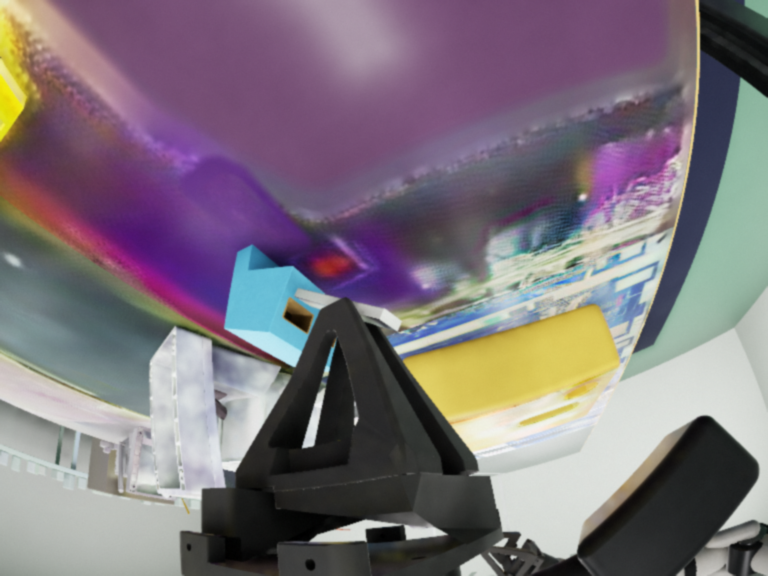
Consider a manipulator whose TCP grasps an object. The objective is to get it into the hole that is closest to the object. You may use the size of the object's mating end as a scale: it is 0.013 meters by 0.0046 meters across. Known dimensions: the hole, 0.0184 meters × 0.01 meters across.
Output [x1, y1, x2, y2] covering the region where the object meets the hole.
[260, 220, 410, 370]
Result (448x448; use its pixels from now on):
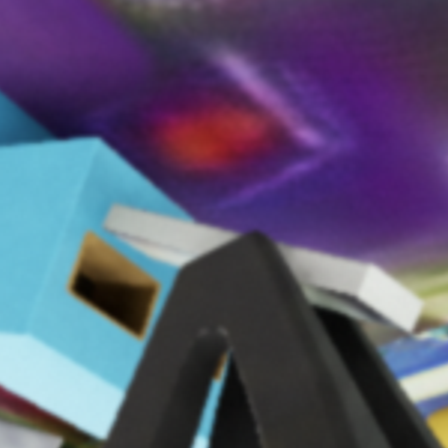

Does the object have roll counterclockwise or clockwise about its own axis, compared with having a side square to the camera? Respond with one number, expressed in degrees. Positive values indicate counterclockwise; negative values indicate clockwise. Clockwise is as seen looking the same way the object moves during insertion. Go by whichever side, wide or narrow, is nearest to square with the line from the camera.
-13

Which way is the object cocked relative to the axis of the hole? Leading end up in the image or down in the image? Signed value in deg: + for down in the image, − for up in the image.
-10

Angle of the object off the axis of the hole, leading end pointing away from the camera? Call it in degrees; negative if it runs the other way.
10

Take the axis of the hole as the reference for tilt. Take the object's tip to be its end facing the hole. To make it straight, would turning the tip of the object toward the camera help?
Yes

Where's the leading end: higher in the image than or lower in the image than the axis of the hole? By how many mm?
higher, 9.1 mm

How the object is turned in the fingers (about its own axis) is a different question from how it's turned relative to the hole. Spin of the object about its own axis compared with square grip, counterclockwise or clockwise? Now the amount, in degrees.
counterclockwise, 2°
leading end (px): (135,232)
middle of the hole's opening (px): (115,287)
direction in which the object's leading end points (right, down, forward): [-0.75, -0.14, 0.65]
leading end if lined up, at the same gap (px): (131,287)
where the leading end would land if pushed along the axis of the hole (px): (120,232)
